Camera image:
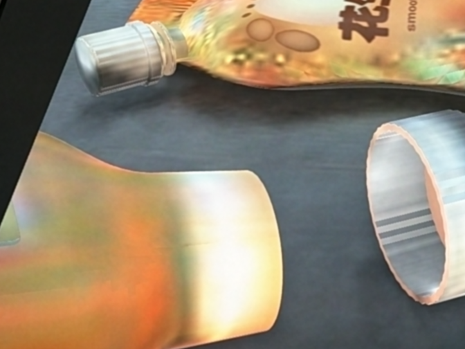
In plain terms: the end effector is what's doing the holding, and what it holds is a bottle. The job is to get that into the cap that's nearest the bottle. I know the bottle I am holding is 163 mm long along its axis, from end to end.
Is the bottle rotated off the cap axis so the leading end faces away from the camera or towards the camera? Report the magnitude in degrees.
away, 5 deg
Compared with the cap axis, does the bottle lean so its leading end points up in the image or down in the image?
down
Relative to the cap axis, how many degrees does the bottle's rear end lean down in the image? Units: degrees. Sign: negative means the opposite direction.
-7
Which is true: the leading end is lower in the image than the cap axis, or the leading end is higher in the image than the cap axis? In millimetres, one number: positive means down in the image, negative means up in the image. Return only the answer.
-0.2
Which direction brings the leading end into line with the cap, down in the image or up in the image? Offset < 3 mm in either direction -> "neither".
neither
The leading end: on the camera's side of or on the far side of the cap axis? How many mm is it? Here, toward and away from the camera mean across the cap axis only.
camera's side, 0.6 mm
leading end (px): (253, 250)
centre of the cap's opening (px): (404, 214)
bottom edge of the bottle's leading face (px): (263, 331)
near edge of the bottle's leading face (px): (280, 245)
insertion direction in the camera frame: [0.92, -0.22, 0.33]
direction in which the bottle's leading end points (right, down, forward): [0.91, -0.09, 0.41]
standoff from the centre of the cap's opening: 34.7 mm
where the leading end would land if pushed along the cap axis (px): (405, 213)
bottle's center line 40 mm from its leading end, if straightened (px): (54, 300)
